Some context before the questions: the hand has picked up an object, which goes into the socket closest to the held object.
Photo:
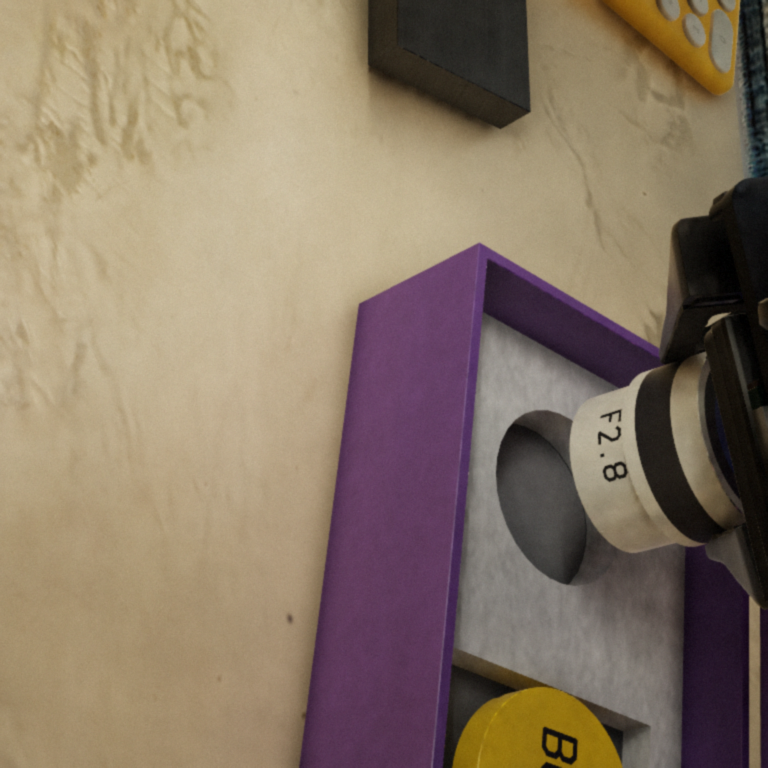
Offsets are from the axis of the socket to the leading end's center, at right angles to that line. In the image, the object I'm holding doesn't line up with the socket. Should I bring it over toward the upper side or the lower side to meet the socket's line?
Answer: lower

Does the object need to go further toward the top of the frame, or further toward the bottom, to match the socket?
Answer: Further toward the bottom

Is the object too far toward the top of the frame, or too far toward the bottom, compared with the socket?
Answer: Too far toward the top

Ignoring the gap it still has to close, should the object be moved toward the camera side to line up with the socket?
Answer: No

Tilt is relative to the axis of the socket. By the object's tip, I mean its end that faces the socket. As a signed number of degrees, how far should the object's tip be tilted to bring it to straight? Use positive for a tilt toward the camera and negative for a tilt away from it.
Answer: -7°

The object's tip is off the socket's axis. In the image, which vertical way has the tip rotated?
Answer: Up

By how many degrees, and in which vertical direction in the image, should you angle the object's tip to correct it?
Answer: 2° down

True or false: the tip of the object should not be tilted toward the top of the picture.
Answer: True
